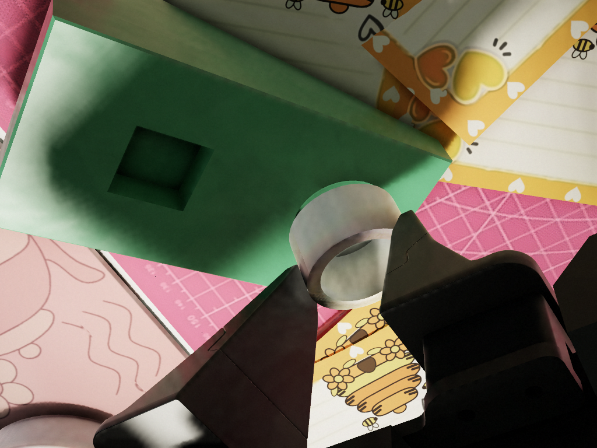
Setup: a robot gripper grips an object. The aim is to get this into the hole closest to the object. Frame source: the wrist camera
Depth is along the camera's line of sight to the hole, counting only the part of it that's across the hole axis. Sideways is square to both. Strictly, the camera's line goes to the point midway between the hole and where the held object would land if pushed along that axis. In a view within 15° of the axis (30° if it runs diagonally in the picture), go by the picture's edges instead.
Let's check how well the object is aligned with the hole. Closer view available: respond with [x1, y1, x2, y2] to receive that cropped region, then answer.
[150, 40, 470, 360]
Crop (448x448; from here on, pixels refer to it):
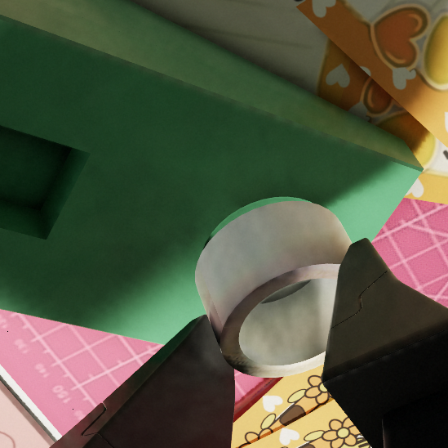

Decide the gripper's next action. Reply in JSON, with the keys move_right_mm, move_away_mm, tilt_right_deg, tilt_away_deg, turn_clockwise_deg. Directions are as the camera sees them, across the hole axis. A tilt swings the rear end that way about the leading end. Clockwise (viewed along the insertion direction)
{"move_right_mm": 0.1, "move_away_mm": 19.3, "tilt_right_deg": 0, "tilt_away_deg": -7, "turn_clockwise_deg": 0}
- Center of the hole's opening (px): [268, 254]
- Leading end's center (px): [270, 260]
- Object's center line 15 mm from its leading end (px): [294, 310]
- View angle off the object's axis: 50 degrees
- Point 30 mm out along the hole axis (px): [306, 337]
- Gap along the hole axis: 22.6 mm
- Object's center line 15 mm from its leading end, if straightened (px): [291, 305]
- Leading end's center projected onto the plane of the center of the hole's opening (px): [243, 200]
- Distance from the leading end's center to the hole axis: 19.3 mm
